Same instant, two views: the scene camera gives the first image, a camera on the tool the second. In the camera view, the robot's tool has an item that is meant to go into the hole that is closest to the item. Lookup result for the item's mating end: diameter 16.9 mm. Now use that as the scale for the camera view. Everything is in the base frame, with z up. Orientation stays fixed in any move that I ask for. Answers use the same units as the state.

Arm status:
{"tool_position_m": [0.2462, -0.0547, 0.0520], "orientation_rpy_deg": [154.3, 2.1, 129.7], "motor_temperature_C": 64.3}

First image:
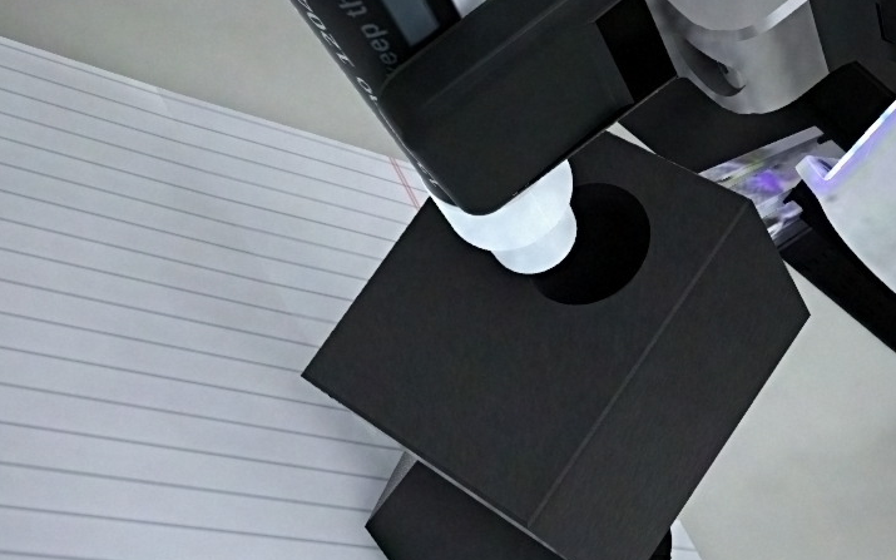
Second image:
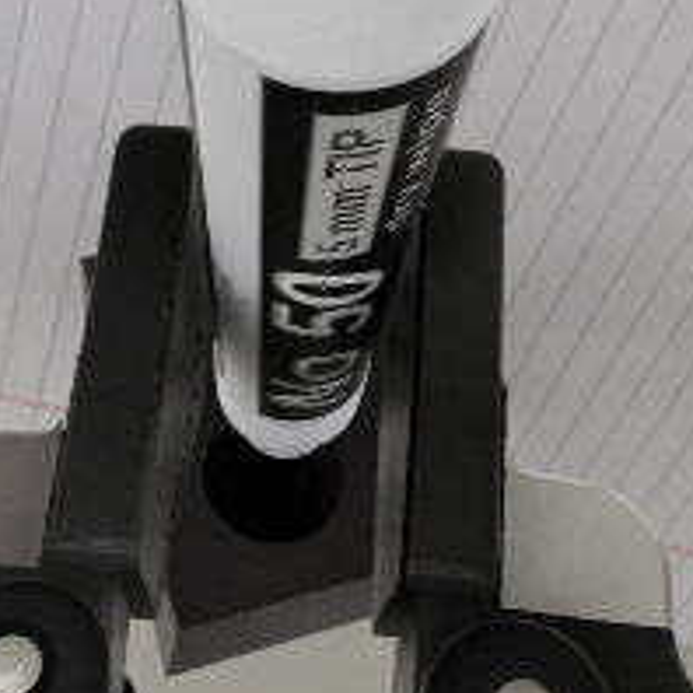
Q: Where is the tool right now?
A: [0.2462, -0.0547, 0.0520]
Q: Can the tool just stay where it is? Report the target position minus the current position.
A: [0.0000, 0.0000, 0.0000]
